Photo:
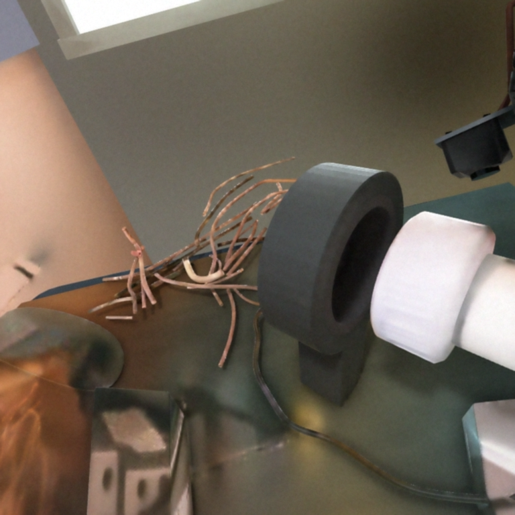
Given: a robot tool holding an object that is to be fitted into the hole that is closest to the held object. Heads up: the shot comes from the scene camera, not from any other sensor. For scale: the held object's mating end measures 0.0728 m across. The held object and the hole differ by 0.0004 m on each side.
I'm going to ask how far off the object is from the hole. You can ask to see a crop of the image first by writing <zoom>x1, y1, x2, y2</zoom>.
<zoom>275, 170, 515, 410</zoom>
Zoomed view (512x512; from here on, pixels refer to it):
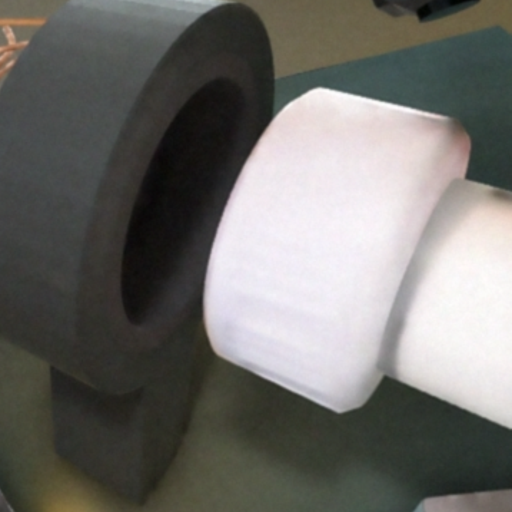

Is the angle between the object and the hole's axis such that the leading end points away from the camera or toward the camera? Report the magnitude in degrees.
Away, 1°

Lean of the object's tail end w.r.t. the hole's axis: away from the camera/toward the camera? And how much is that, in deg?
Toward, 1°

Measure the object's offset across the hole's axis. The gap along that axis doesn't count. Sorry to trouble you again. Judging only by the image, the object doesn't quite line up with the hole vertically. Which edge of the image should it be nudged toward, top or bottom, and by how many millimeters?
Bottom, 2.5 mm

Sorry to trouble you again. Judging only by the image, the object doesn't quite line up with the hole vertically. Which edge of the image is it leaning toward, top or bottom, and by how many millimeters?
Top, 2.5 mm

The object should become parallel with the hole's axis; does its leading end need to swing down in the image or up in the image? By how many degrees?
Down, 1°

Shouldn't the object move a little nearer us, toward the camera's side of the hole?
No

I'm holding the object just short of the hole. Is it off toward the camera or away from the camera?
It's off toward the camera.

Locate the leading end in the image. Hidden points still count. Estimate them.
[266, 222]

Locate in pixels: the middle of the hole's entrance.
[190, 207]

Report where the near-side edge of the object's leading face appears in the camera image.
[222, 207]

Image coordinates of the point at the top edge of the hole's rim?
[235, 81]

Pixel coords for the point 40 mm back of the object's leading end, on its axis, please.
[436, 282]

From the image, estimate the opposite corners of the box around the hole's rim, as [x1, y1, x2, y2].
[120, 78, 248, 330]

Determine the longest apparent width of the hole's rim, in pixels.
267 px

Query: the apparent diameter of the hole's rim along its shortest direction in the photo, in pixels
96 px

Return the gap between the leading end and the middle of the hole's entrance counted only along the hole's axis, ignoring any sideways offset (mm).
21.1 mm

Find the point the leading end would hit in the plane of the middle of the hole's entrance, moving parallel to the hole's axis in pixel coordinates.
[190, 198]

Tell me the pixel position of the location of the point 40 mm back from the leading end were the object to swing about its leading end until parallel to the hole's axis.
[438, 279]
